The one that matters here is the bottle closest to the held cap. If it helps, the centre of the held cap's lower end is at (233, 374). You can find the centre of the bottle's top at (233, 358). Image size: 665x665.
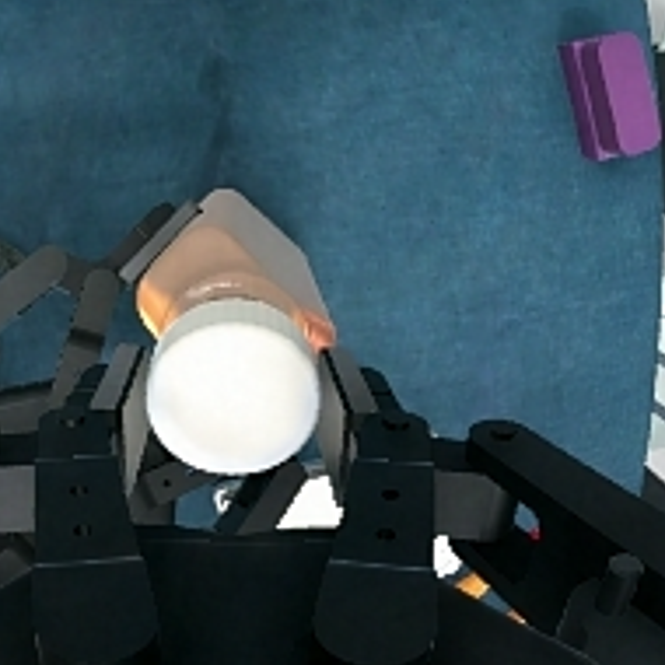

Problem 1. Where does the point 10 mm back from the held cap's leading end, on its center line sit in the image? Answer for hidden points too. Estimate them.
(233, 394)

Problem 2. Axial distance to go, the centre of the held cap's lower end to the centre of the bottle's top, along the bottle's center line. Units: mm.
Unclear from this far: about 6 to 25 mm. A closer look would settle it.

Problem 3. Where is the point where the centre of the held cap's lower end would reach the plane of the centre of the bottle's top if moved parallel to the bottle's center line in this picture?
(234, 359)

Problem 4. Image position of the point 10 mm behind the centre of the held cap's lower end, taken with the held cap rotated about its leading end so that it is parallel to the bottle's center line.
(232, 389)

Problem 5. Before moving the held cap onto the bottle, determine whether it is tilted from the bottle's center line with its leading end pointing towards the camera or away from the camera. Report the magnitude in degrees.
8° towards

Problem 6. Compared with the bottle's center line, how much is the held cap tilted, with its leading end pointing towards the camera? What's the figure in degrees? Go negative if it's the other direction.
8

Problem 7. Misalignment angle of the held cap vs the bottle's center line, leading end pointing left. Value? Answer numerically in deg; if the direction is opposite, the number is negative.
2
